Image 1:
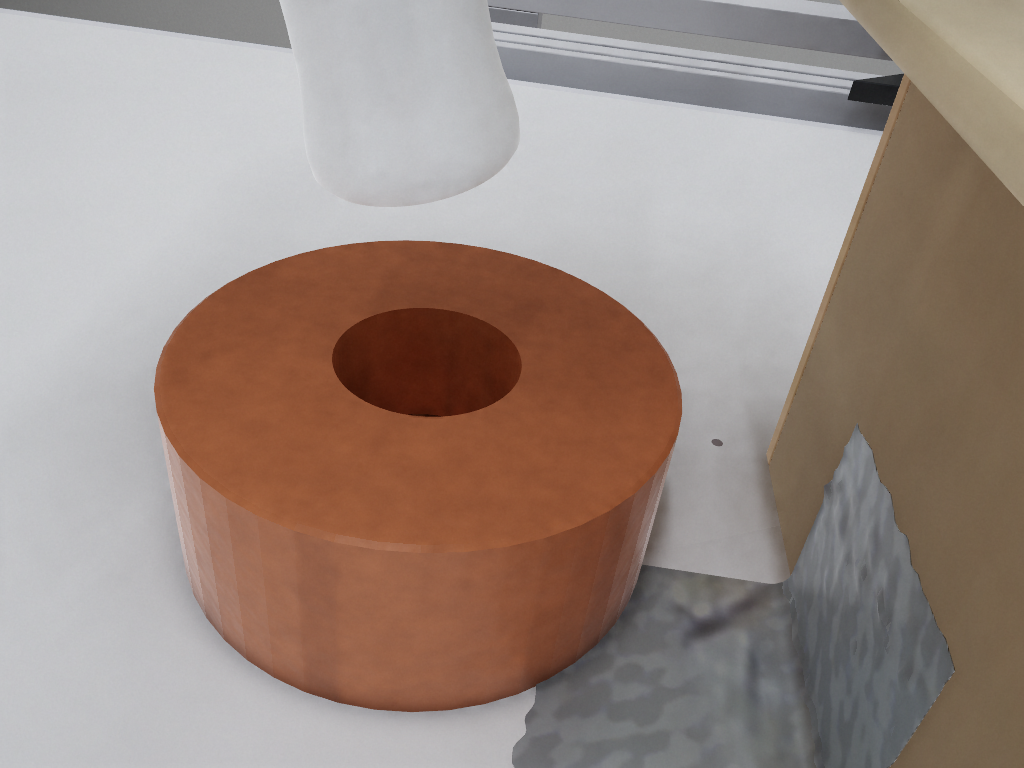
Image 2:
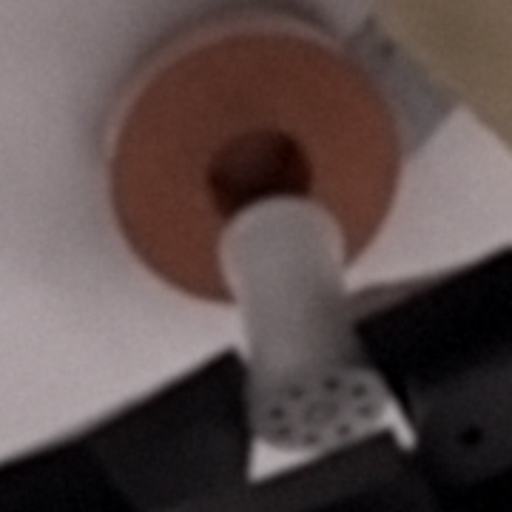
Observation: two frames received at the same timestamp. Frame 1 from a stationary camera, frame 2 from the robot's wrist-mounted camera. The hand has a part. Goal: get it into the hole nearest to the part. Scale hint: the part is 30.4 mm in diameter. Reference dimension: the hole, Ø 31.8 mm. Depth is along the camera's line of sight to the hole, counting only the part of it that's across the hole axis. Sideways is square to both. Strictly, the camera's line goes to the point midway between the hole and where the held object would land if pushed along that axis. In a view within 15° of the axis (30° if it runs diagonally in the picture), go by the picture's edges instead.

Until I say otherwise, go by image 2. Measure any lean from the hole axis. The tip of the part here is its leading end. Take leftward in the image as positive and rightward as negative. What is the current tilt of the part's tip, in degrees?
-8°
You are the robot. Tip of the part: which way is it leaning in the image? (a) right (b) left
a
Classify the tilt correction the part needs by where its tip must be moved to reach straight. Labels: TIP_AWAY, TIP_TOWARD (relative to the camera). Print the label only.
TIP_AWAY
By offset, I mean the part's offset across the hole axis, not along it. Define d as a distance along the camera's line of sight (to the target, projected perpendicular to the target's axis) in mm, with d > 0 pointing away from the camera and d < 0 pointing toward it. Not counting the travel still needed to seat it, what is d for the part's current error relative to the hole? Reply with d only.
1.6
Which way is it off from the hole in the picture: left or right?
Left
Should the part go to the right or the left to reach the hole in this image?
The right
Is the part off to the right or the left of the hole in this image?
The left
